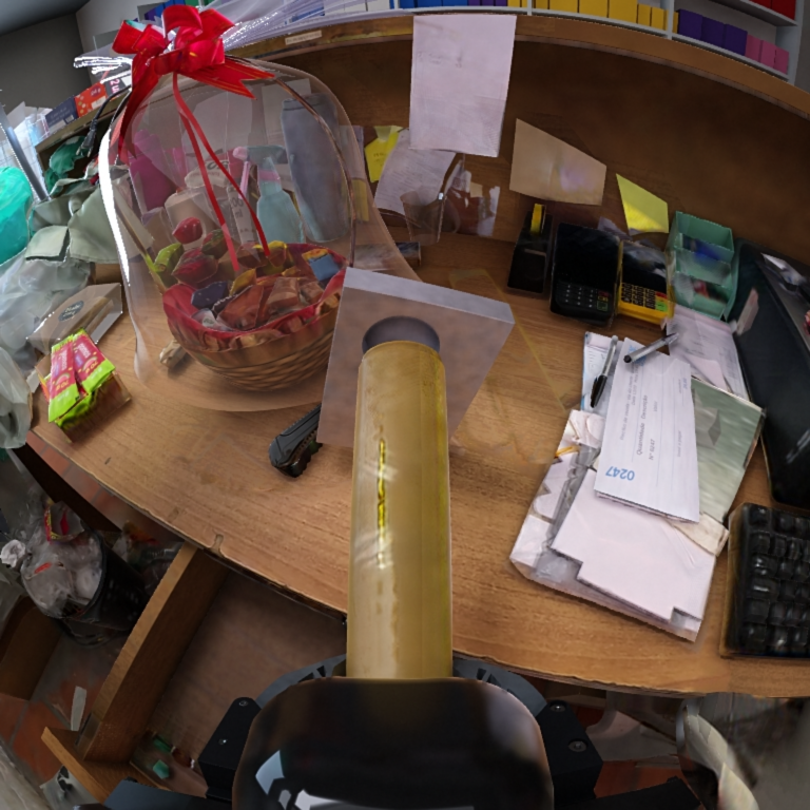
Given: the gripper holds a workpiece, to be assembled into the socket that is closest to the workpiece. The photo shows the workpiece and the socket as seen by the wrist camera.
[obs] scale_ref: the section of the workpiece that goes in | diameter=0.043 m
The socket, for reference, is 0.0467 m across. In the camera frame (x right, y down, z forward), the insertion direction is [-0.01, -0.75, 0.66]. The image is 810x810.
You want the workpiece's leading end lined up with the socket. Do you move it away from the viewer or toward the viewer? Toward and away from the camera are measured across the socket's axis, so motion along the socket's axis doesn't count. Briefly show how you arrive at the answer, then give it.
Leading end at (401, 363), socket at (400, 347)
Gap along the axis ≈ 35.1 mm
Pushed straight in, it lands at (401, 321)
Its miss has a component of 25.3 px toward the viewer
Scale that way ≈ 1.33 px/mm
Offset = 25.3 / 1.33 = 19.0 mm
=> away

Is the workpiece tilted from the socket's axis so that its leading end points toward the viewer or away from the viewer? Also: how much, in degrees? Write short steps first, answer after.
Leading end at (401, 363)
50 mm back along its center line: (400, 457)
If it were straight, that would be at (402, 444)
The difference has a component of 17.0 px away from the viewer
At about 1.31 px/mm, that's 17.0 / 1.31 = 13.0 mm
Its tail end leans asin(13.0 / 50) = 15° that way, so its leading end points toward the viewer
=> 15° toward
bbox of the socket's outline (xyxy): [362, 315, 439, 375]
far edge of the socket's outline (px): (401, 375)
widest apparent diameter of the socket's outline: 78 px
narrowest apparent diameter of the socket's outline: 59 px
